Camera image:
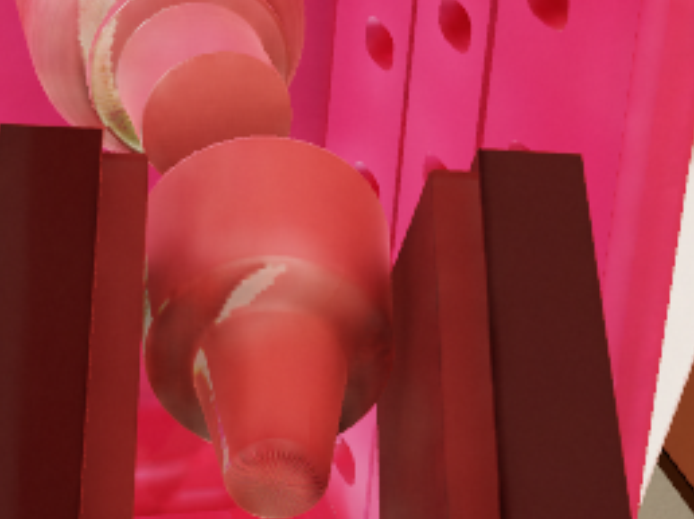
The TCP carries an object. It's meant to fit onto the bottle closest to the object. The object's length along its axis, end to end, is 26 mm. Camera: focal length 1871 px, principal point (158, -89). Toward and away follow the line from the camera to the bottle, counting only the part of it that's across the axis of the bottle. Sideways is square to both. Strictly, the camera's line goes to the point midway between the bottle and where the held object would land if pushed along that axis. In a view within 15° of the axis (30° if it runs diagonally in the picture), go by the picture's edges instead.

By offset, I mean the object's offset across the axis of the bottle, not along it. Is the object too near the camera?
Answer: No
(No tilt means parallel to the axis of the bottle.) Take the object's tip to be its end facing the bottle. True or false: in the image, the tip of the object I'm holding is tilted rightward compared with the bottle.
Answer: True
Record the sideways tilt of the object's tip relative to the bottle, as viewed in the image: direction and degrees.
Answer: Right, 14°
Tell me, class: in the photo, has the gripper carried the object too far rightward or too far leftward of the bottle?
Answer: It has carried it too far leftward.
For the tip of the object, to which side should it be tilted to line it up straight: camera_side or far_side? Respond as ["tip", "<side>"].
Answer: ["tip", "far_side"]
